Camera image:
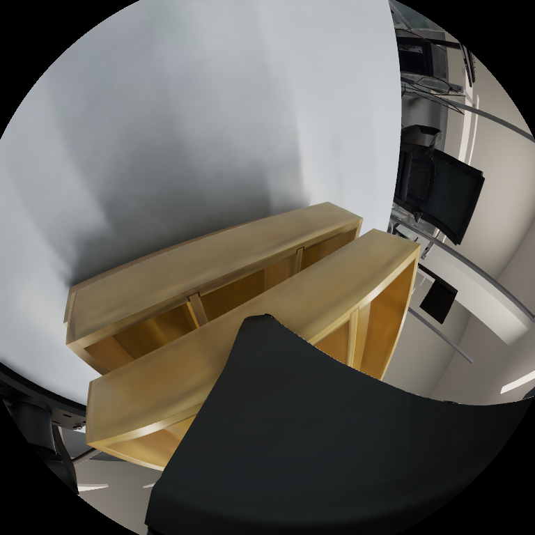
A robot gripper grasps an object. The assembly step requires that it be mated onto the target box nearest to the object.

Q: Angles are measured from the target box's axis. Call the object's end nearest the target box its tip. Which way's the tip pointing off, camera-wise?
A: Away from the camera.
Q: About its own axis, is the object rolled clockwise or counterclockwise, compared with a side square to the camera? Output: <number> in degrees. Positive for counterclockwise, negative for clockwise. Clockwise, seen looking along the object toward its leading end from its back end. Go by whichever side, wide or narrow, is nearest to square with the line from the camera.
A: -5
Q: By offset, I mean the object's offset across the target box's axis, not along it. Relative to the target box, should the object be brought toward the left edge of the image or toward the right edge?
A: It should be brought toward the left edge.
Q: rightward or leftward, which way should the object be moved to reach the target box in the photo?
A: leftward
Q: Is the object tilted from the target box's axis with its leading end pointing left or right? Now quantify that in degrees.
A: Right, 2°
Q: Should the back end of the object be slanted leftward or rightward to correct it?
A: It should be slanted rightward.
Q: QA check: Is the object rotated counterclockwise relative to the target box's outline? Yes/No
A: Yes
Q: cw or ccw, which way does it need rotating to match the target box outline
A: cw
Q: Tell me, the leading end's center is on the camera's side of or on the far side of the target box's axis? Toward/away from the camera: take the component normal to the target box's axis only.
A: Far side
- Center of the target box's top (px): (258, 365)
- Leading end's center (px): (288, 395)
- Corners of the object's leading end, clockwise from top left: (89, 381), (373, 227), (356, 381), (240, 458)
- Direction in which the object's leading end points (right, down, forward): [-0.48, -0.36, 0.80]
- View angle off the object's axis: 67°
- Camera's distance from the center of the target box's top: 20.7 cm
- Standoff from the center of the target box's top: 39.9 mm
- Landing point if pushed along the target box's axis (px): (264, 365)
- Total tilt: 15°
